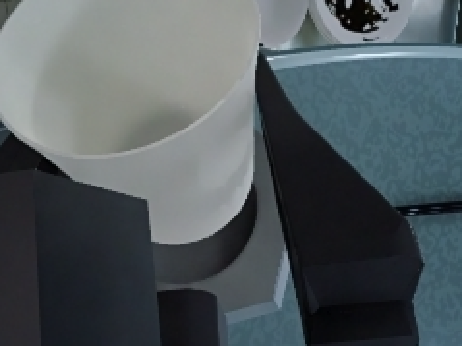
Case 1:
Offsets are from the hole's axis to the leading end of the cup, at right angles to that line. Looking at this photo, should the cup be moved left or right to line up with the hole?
It should be moved left.
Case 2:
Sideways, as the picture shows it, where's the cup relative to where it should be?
Too far right
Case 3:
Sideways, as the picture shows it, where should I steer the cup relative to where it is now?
Further left
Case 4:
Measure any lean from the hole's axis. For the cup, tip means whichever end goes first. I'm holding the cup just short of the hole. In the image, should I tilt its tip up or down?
Up
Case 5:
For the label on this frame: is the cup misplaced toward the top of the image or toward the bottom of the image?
Top
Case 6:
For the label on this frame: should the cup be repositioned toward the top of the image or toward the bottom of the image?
Bottom
